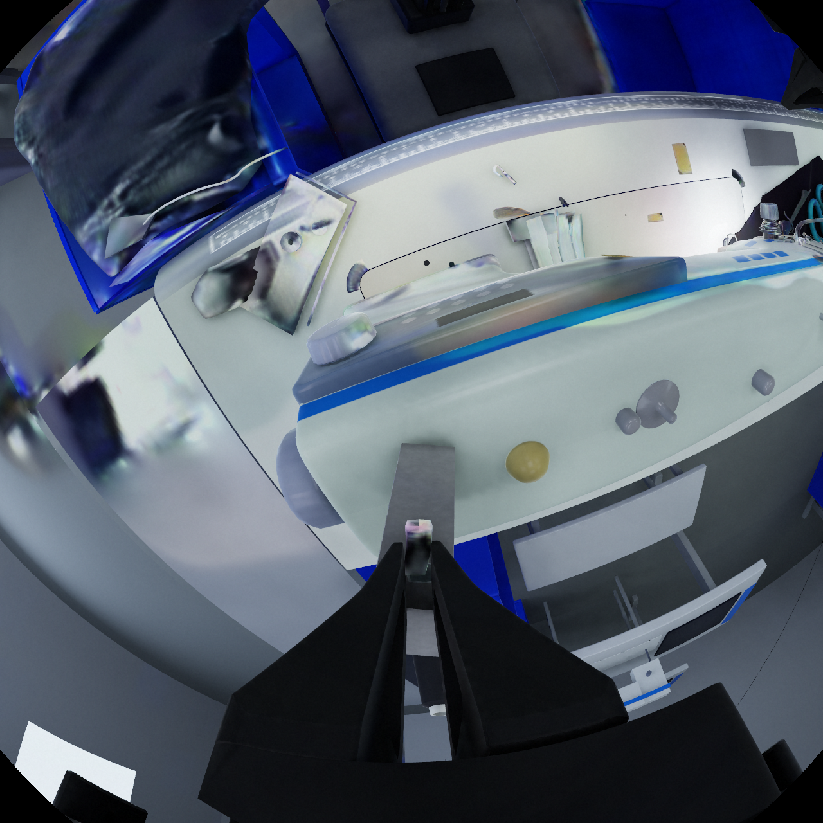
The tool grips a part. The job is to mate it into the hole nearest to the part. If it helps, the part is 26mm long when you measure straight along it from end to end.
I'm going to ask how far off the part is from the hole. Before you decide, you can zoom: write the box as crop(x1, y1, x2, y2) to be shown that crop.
crop(350, 490, 460, 600)
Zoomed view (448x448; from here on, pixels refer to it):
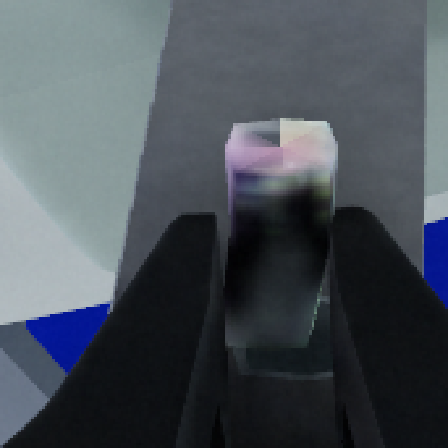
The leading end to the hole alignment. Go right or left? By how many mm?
right, 3 mm
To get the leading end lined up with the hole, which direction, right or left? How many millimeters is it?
right, 3 mm
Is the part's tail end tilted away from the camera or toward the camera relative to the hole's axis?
toward
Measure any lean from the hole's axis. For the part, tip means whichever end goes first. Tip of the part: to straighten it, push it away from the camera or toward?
Toward
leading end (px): (266, 326)
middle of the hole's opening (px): (306, 336)
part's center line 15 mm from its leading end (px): (274, 230)
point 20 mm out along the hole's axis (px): (325, 184)
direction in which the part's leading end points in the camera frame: [-0.03, 0.80, 0.60]
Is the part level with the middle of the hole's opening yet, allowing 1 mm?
yes
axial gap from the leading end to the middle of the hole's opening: 1 mm
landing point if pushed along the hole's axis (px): (266, 332)
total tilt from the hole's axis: 5.8°
